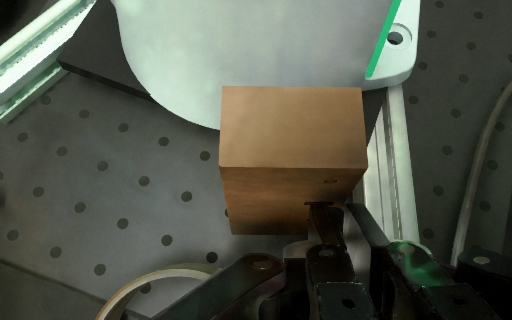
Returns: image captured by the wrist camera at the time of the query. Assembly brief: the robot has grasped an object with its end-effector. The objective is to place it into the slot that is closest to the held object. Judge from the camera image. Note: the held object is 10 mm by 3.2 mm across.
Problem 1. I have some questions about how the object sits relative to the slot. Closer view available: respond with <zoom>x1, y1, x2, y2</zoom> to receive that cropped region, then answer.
<zoom>280, 150, 390, 260</zoom>
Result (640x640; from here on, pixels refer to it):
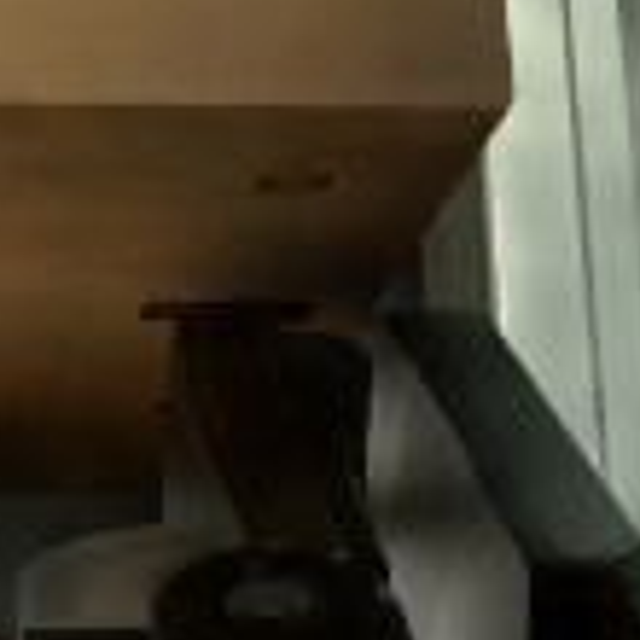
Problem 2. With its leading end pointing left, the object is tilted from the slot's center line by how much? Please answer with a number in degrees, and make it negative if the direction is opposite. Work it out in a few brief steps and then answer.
Leading end at (306, 335)
10 mm back along its center line: (314, 481)
If it were straight, that would be at (314, 480)
The difference has a component of 0.6 px left
At about 15.25 px/mm, that's 0.6 / 15.25 = 0.0 mm
Its tail end leans asin(0.0 / 10) = 0° that way
=> 0
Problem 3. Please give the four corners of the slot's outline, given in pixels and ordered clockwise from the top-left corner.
(145, 299), (321, 301), (308, 322), (137, 321)
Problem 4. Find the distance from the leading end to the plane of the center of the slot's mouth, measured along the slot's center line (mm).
2.0
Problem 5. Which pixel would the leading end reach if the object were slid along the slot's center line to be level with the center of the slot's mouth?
(304, 307)
